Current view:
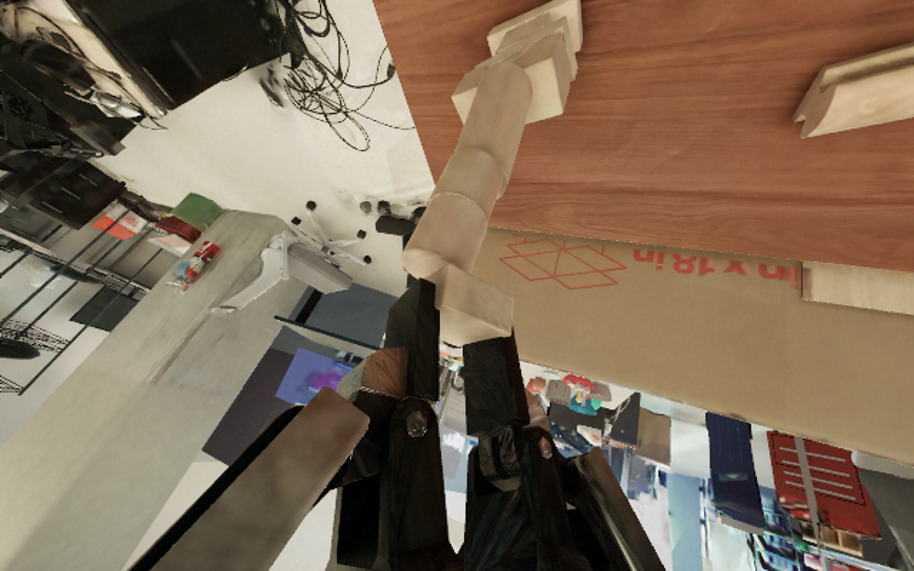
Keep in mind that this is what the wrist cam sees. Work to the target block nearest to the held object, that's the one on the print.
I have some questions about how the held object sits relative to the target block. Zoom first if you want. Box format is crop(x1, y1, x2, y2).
crop(340, 130, 620, 410)
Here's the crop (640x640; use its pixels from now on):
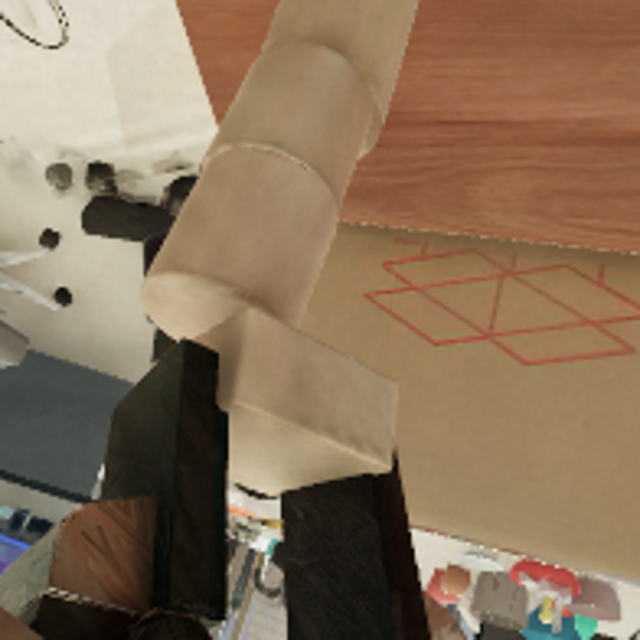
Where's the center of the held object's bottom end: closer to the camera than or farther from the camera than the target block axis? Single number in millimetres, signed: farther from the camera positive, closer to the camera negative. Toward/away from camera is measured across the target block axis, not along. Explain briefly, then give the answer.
Leading end at [270, 371], target block at [213, 325]
Gap along the axis ≈ 7.9 mm
Pushed straight on, it lands at [285, 331]
Its miss has a component of 22.0 px closer to the camera
Scale that way ≈ 2.69 px/mm
Offset = 22.0 / 2.69 = 8.2 mm
Final answer: -8.2
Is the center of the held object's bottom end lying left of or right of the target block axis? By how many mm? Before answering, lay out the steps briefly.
Leading end at [270, 371], target block at [213, 325]
Gap along the axis ≈ 7.9 mm
Pushed straight on, it lands at [285, 331]
Its miss has a component of 69.2 px right
Scale that way ≈ 5.78 px/mm
Offset = 69.2 / 5.78 = 12.0 mm
Final answer: right, 12.0 mm
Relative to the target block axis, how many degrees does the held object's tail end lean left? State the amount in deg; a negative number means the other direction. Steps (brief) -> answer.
Leading end at [270, 371]
10 mm back along its center line: [260, 428]
If it were straight, that would be at [249, 425]
The difference has a component of 10.5 px right
At about 6.41 px/mm, that's 10.5 / 6.41 = 1.6 mm
Its tail end leans asin(1.6 / 10) = 9° that way, so its leading end points left
Final answer: -9
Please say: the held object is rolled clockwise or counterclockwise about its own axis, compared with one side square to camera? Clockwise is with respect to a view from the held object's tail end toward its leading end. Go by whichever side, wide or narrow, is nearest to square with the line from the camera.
clockwise
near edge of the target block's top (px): [224, 286]
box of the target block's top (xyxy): [138, 274, 289, 368]
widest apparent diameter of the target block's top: 164 px
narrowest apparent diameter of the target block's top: 73 px
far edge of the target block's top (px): [203, 357]
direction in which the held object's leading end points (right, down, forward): [0.16, -0.87, 0.46]
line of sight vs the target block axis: 63 deg
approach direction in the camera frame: [0.32, -0.84, 0.44]
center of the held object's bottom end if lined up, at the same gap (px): [196, 363]
